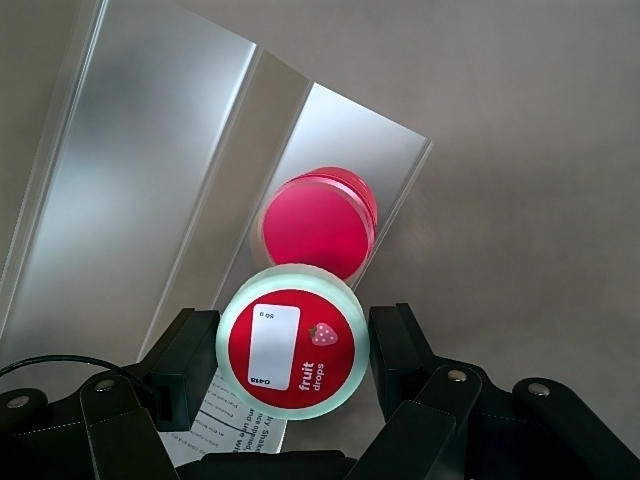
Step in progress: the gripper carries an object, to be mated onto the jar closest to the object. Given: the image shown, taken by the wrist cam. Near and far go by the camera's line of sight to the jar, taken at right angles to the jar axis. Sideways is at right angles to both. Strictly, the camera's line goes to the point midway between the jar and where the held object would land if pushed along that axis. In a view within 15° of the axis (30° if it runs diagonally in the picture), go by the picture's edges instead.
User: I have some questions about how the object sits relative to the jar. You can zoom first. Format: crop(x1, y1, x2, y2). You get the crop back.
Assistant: crop(140, 90, 530, 480)
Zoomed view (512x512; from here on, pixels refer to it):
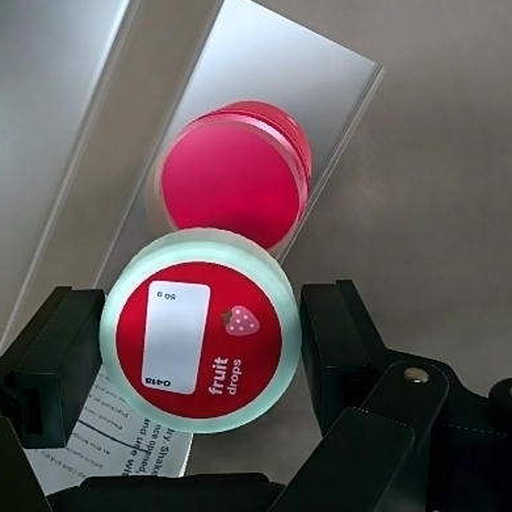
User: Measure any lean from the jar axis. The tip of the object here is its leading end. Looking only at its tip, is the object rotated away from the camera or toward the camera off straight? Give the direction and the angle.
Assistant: Away from the camera, 7°
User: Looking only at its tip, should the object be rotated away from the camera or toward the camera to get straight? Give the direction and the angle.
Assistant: Toward the camera, 7°
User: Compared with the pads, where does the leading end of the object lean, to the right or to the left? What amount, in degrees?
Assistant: 0°
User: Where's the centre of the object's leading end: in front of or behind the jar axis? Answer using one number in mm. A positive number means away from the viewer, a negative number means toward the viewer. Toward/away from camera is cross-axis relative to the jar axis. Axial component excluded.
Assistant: 31.0
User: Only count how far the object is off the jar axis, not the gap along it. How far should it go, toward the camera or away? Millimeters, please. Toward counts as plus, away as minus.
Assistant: +31.0 mm
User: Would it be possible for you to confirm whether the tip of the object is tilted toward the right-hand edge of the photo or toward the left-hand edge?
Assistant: It is tilted toward the left-hand edge.
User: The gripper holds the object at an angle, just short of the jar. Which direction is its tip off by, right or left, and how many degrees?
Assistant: Left, 5 degrees
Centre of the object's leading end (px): [204, 317]
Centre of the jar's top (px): [220, 204]
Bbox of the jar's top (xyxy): [143, 125, 299, 278]
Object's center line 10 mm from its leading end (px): [201, 331]
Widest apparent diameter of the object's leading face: 185 px
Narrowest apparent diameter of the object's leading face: 175 px
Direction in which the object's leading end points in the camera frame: [0.00, -0.16, 0.99]
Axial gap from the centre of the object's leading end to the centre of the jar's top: 9.5 mm
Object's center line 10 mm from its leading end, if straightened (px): [197, 333]
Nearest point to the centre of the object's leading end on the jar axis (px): [215, 212]
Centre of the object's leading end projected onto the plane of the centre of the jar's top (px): [209, 304]
